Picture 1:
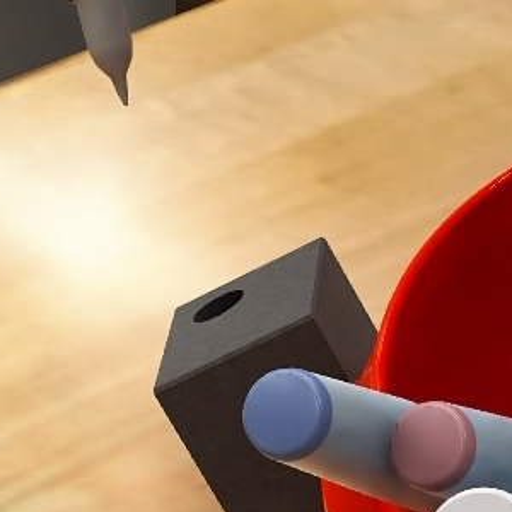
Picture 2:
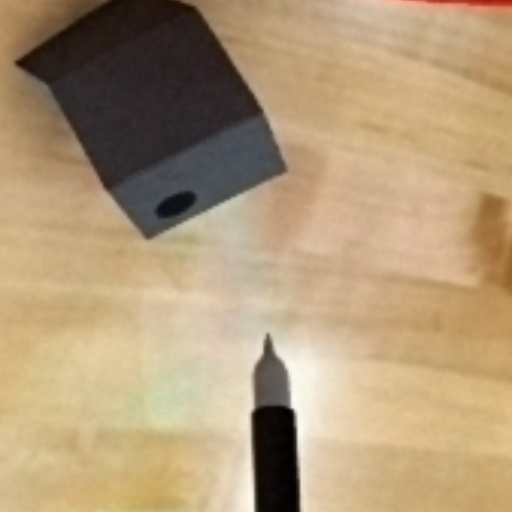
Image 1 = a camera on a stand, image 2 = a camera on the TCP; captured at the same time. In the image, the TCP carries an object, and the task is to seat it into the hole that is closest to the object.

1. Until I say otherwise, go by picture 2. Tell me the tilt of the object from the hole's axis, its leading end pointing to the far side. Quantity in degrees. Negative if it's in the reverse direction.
11
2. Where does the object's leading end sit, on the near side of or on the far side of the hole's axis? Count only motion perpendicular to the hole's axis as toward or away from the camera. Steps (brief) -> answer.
Picture 2: leading end at [267, 334], hole at [175, 204]
Picture 1: leading end at [126, 105], hole at [218, 306]
Let g be the gap along the axis, d the offset away from picture 2's camera, and s the offset to the right in picture 2
s ≈ 3.5 mm
In picture 2 it looks 26.2 mm out along the axis: 0.89 g + 0.46 d = 26.2
In picture 1 it looks 2.9 mm across the axis (right is positive): -0.96 d - 0.29 s = 2.9
Solving: g = 31.5 mm, d = -4.1 mm
Final answer: near side
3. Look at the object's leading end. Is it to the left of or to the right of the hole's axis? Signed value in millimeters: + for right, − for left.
3.5
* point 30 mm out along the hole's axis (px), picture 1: [110, 121]
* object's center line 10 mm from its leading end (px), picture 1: [106, 32]
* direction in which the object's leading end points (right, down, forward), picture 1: [0.26, 0.97, 0.02]
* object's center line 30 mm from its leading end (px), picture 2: [277, 500]
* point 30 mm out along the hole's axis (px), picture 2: [248, 341]
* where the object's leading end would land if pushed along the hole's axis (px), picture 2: [188, 186]
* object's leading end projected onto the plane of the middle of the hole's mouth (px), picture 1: [241, 303]
